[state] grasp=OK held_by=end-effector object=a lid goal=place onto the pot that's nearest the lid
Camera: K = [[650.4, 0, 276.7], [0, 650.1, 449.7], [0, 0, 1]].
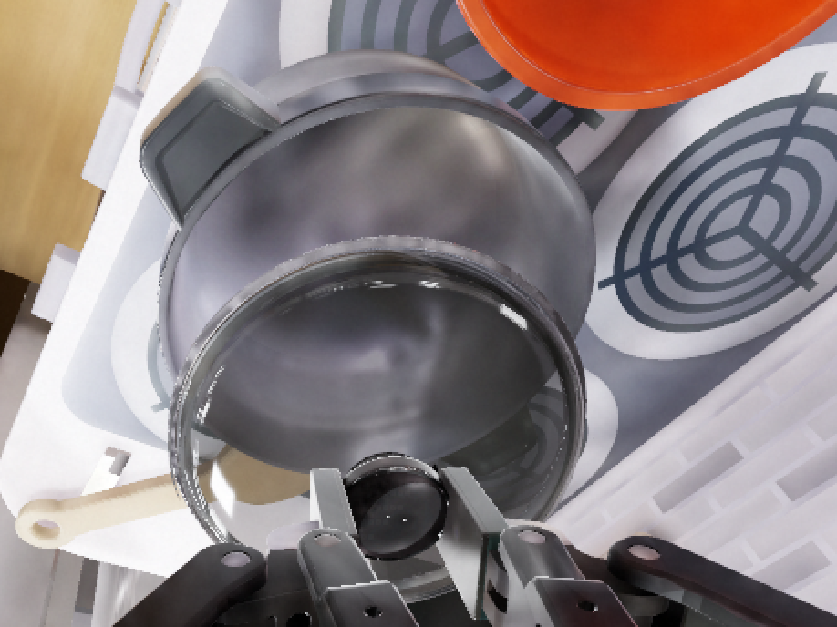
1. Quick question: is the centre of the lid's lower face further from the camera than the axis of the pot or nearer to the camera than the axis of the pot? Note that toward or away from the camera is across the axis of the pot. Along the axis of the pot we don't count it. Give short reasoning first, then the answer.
Leading end at (373, 442), pot at (370, 328)
Gap along the axis ≈ 15.7 mm
Pushed straight on, it lands at (364, 408)
Its miss has a component of 74.5 px further from the camera
Scale that way ≈ 2.6 px/mm
Offset = 74.5 / 2.6 = 28.7 mm
Answer: further
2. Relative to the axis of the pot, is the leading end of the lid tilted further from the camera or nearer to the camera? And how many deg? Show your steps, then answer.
If it were straight, the lid would be seen about 46° from end-on
It's seen about 33° from end-on
Its tail end leans 46 - 33 = 13° nearer to the camera, so its leading end points further from the camera
Answer: 13° further
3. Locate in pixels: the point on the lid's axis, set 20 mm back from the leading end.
(383, 481)
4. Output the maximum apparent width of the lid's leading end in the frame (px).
418
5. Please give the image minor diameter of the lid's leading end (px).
350
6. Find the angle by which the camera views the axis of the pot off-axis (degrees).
36
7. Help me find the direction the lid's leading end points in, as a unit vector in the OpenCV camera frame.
[-0.01, -0.54, 0.84]
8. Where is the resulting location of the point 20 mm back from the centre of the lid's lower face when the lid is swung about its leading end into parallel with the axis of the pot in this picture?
(387, 493)
